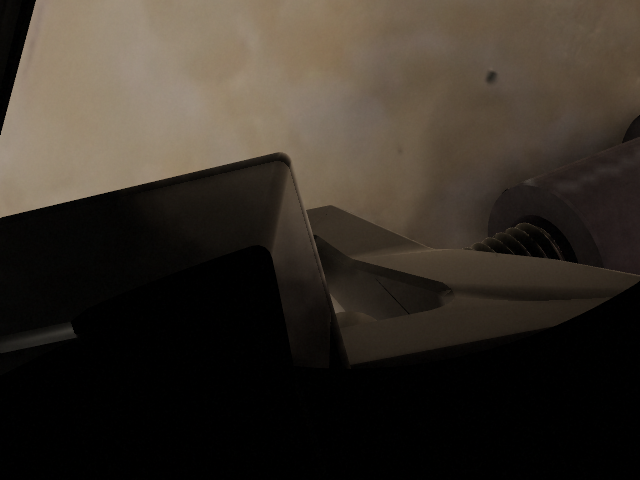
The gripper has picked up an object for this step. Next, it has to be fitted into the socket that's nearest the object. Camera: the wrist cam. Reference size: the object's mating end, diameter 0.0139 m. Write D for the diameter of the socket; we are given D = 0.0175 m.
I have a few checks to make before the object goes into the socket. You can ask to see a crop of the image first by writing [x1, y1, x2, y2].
[360, 140, 640, 420]
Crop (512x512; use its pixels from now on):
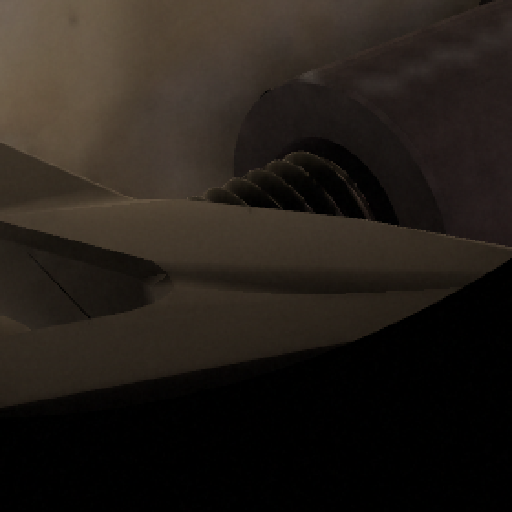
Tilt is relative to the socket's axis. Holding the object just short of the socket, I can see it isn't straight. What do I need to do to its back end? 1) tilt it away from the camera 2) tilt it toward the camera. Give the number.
2
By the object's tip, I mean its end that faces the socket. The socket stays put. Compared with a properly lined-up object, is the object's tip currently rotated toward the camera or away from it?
The tip is rotated 14° toward the camera.
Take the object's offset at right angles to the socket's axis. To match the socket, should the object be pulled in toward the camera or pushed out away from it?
Pushed out
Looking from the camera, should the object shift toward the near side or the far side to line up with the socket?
Far side
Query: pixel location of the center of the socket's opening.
[332, 224]
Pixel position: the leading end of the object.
[343, 216]
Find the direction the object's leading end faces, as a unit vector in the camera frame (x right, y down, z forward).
[0.91, -0.38, 0.15]
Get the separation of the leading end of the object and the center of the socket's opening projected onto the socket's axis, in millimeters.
7 mm
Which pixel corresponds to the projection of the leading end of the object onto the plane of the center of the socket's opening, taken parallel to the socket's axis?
[402, 190]
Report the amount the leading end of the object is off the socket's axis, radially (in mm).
11 mm
